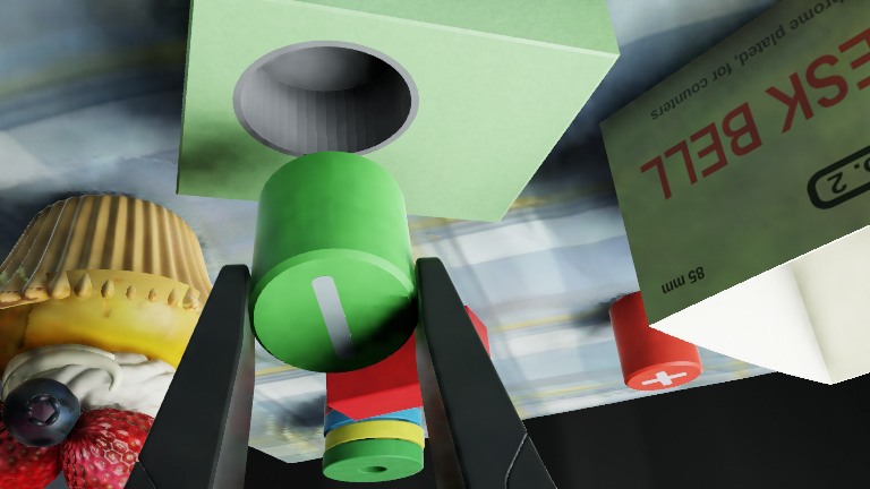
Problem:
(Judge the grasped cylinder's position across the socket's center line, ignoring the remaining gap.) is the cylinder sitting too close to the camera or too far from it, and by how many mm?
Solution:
too far from the camera, 12 mm

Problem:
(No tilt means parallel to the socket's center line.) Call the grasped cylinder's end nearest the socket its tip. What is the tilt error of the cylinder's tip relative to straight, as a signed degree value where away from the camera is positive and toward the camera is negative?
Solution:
+21.7°

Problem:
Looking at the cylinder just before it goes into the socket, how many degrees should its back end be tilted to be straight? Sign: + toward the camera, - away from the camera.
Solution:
-21.7°
